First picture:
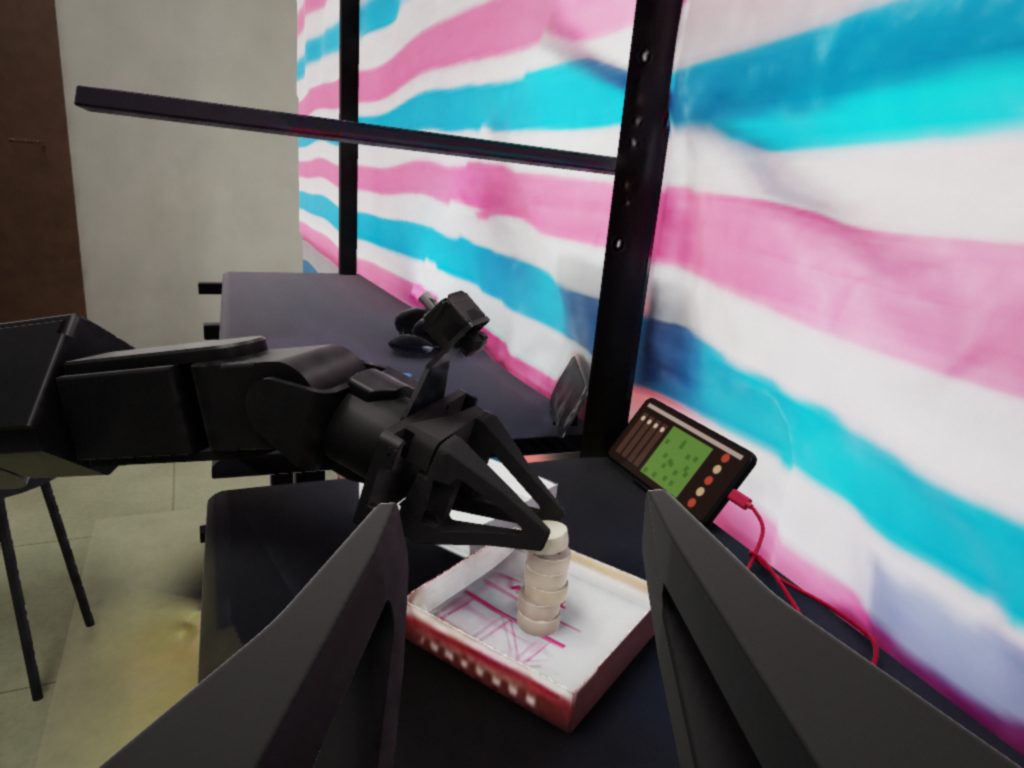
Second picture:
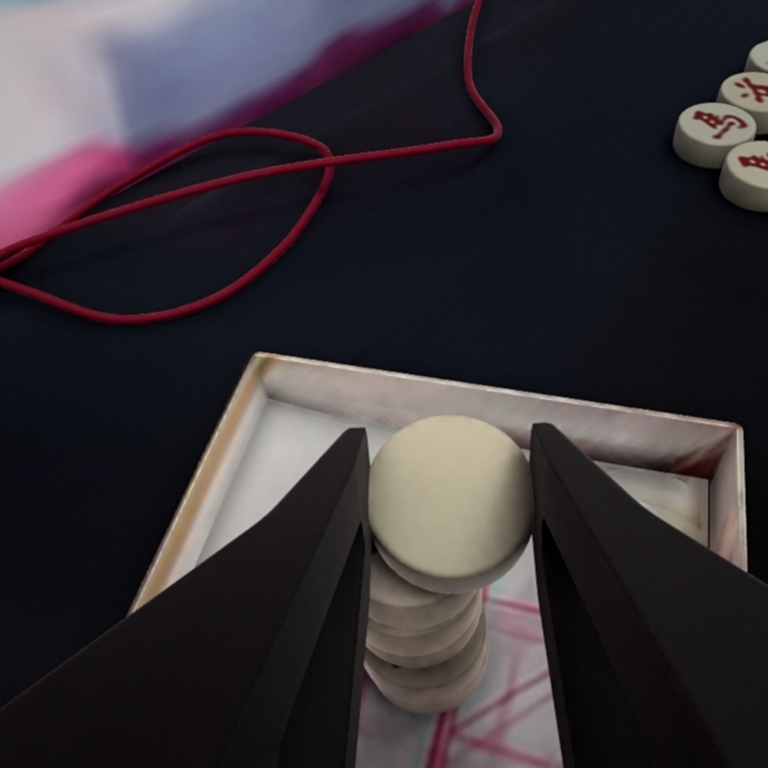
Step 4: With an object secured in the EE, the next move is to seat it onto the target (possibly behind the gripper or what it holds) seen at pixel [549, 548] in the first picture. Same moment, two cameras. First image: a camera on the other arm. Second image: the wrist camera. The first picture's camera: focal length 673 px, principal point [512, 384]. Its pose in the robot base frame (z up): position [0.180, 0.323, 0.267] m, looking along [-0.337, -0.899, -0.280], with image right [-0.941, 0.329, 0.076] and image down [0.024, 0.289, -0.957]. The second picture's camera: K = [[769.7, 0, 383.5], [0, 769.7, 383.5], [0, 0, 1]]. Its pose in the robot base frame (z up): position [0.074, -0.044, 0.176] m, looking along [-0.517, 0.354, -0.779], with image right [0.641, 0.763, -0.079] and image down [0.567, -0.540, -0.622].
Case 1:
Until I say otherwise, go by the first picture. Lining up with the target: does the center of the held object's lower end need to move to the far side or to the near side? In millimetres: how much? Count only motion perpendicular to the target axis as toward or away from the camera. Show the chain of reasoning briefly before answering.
The first picture: lower end at [546, 545], target at [549, 548]
The second picture: lower end at [450, 514], target at [408, 531]
Let g be the gap along the axis, d the offset away from the first picture's camera, and s the offset to the right in the first picture
s ≈ -2.0 mm
In the first picture it looks 1.8 mm out along the axis: 0.87 g + 0.49 d = 1.8
In the second picture it looks 7.2 mm across the axis (right is positive): -0.98 d - 0.17 s = 7.2
Solving: g = 6.0 mm, d = -7.0 mm
=> far side, 7.0 mm

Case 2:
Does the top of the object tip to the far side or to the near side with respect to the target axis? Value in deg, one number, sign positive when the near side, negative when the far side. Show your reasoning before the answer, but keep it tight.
If it were straight, the object would be seen about 61° from end-on
It's seen about 64° from end-on
Its top leans 64 - 61 = 3° to the far side, so its lower end points to the near side
=> -3

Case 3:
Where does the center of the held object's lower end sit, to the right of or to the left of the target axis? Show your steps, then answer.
Lower end at [546, 545], target at [549, 548]
Gap along the axis ≈ 6.0 mm
Pushed straight on, it lands at [545, 554]
Its miss has a component of 3.4 px left
Scale that way ≈ 1.66 px/mm
Offset = 3.4 / 1.66 = 2.0 mm
=> left

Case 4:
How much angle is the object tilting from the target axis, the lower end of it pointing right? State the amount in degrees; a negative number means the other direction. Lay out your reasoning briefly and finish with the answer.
Lower end at [546, 545]
10 mm back along its center line: [545, 530]
If it were straight, that would be at [547, 530]
The difference has a component of 2.7 px left
At about 1.69 px/mm, that's 2.7 / 1.69 = 1.6 mm
Its top leans asin(1.6 / 10) = 9° that way, so its lower end points right
=> 9
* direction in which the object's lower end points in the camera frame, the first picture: [0.08, 0.97, 0.22]
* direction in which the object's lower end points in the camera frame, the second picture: [0.08, 0.48, 0.87]
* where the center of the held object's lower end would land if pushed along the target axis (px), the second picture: [450, 531]
